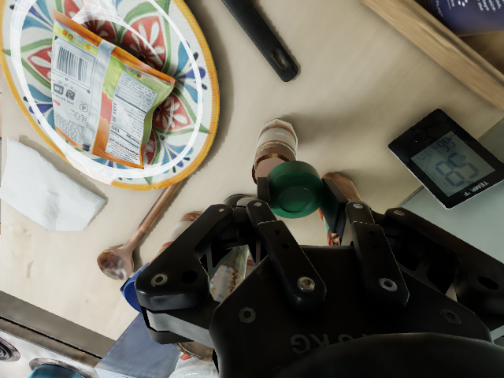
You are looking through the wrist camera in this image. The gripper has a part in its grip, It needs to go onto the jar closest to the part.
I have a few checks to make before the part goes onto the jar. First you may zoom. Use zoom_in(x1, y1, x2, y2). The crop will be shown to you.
zoom_in(240, 120, 360, 240)
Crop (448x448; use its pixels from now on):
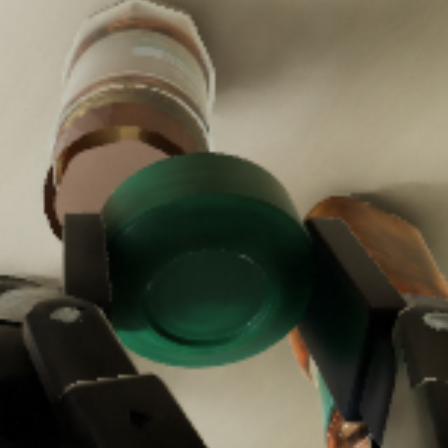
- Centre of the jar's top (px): [121, 202]
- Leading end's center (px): [194, 239]
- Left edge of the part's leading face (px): [93, 241]
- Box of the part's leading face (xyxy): [93, 151, 297, 315]
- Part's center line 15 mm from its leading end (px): [204, 285]
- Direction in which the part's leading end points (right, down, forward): [0.02, -0.60, 0.80]
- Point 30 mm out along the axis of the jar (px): [113, 269]
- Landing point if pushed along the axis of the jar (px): [192, 201]
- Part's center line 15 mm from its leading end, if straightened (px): [196, 276]
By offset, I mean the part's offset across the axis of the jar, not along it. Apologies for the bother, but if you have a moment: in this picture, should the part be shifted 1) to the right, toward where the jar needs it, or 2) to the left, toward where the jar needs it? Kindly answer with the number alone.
2
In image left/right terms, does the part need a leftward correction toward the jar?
Yes
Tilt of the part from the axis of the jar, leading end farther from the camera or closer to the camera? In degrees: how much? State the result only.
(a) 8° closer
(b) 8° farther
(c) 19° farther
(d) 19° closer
a
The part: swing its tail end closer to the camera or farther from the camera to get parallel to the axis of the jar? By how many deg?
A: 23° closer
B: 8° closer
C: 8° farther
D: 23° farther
B
